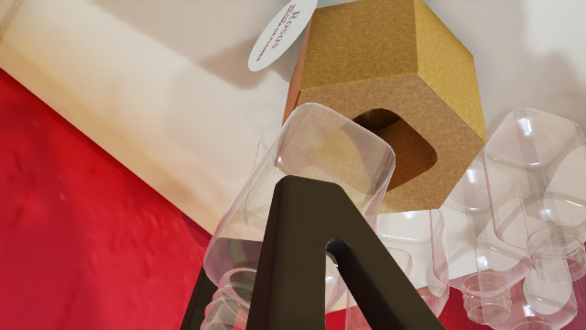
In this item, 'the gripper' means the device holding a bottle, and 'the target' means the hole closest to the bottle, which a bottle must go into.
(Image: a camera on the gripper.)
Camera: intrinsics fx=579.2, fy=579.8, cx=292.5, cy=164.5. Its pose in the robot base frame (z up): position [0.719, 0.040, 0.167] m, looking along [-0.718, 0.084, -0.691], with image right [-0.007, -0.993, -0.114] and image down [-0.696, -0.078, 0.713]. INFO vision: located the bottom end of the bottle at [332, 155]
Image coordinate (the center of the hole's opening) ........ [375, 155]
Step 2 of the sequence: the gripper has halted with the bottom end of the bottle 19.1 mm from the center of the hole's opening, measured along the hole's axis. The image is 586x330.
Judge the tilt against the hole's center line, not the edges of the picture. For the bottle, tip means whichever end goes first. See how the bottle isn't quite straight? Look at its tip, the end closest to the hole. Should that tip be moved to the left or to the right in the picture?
Left

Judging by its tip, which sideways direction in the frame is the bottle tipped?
Right

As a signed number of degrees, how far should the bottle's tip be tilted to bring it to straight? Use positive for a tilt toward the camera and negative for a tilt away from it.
+6°

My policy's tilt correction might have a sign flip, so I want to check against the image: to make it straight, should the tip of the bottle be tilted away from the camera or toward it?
The tip should be tilted toward the camera.

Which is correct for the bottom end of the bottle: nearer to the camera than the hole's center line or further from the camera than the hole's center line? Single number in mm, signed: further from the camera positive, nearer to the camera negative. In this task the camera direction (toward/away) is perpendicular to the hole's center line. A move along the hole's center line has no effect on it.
-18

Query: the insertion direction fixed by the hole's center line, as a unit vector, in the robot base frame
[0.00, 0.00, -1.00]

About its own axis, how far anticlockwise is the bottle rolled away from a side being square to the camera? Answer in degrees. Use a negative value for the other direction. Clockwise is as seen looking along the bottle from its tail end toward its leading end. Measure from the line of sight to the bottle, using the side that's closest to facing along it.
-4

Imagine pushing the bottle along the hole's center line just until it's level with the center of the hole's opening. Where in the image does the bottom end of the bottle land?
[337, 107]

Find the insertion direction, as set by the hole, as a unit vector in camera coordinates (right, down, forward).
[0.11, -0.71, 0.69]

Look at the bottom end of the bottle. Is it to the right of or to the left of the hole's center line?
left

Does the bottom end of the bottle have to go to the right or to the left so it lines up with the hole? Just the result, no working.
right

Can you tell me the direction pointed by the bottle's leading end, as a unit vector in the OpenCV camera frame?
[0.36, -0.60, 0.72]

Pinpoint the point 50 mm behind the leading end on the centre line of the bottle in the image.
[254, 306]

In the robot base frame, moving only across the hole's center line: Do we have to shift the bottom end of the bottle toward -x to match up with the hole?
yes

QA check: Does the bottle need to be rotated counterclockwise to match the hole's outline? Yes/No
No

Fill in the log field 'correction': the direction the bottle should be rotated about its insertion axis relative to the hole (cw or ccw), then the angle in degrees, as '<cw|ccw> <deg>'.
cw 23

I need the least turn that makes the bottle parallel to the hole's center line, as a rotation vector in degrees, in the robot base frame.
[14, -6, 0]

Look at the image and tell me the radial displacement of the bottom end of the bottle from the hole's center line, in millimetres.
21 mm
